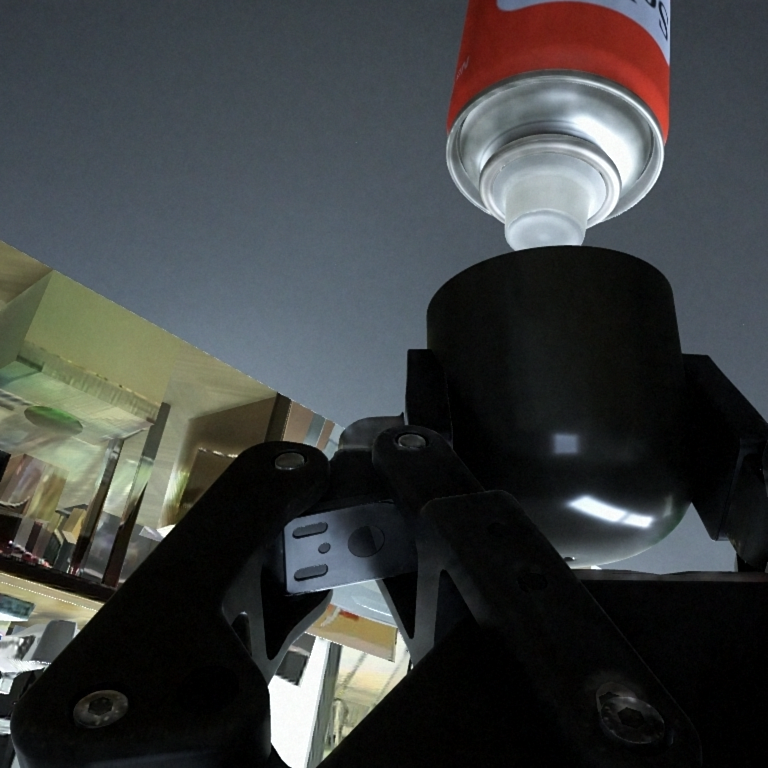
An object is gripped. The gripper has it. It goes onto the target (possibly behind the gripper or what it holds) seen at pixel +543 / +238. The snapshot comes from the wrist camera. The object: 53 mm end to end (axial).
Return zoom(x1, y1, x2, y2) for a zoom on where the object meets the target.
zoom(260, 110, 720, 570)
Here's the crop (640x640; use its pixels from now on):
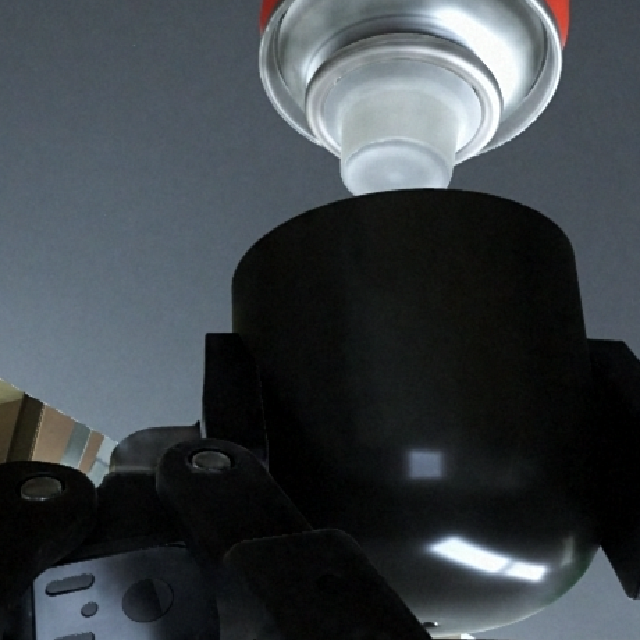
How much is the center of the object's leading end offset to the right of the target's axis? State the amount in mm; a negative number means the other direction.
+2.2
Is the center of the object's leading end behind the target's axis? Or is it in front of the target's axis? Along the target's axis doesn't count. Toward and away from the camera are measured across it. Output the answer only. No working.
Behind
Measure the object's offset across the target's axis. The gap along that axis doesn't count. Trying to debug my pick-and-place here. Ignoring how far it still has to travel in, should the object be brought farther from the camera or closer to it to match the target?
Closer
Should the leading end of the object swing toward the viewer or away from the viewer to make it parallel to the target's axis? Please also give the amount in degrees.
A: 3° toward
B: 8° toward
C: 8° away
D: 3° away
D
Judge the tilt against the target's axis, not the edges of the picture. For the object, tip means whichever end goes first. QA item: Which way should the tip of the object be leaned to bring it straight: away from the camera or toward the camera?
The tip should be leaned 3° away from the camera.
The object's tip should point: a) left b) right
b
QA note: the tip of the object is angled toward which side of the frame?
Left
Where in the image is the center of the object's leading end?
x=398, y=284
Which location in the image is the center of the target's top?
x=394, y=178
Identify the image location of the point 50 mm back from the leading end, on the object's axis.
x=424, y=602
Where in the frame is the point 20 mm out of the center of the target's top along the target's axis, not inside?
x=384, y=283
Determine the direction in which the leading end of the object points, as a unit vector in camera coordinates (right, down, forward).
[0.02, -0.90, 0.43]
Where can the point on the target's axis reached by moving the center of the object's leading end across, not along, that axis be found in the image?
x=385, y=272
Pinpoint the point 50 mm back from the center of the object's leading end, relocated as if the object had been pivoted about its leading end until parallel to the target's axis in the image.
x=370, y=594
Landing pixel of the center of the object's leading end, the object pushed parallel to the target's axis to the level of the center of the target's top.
x=407, y=191
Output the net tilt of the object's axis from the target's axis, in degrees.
9°
